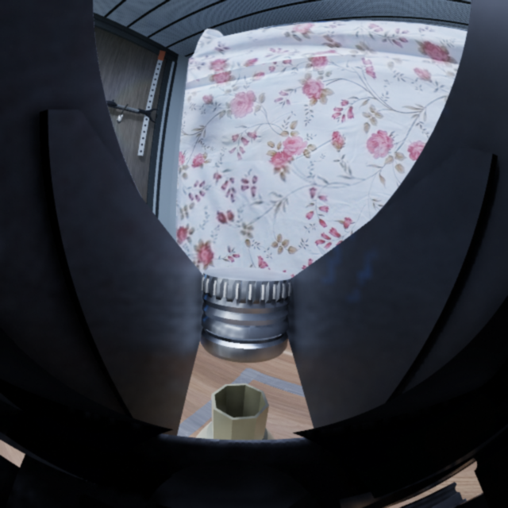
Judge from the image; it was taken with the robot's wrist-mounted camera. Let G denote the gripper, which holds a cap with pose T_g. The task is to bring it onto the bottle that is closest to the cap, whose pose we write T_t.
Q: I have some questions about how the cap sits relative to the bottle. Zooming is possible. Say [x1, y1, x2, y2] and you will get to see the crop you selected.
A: [110, 210, 360, 460]
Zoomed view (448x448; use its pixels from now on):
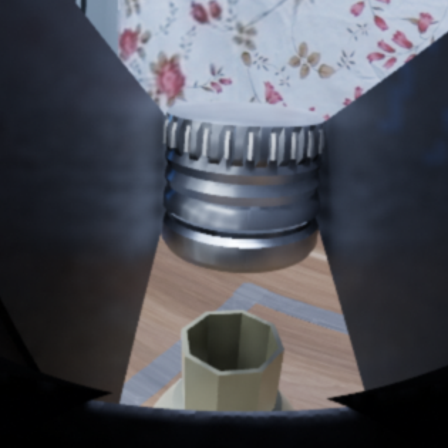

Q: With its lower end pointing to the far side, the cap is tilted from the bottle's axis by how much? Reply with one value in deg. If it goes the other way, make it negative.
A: -7

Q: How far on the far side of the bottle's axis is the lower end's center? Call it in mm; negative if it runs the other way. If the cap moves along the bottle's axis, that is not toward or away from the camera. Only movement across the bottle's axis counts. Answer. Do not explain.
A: -7.2

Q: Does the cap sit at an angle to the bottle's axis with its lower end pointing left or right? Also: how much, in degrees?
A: right, 1 deg

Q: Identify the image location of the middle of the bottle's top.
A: (231, 340)

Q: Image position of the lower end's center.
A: (239, 240)

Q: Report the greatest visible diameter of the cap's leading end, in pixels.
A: 154 px

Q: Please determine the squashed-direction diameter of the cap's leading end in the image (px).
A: 60 px

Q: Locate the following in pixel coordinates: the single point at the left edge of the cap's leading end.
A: (163, 235)

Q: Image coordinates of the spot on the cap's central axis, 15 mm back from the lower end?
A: (242, 174)

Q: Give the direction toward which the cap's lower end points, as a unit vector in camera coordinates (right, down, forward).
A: [-0.06, 1.00, 0.05]

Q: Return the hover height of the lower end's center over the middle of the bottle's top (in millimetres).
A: 36.1 mm

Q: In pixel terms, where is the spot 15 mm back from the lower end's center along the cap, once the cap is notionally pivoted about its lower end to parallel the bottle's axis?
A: (243, 177)

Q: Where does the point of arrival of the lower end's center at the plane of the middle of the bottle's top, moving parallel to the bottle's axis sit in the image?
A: (230, 358)
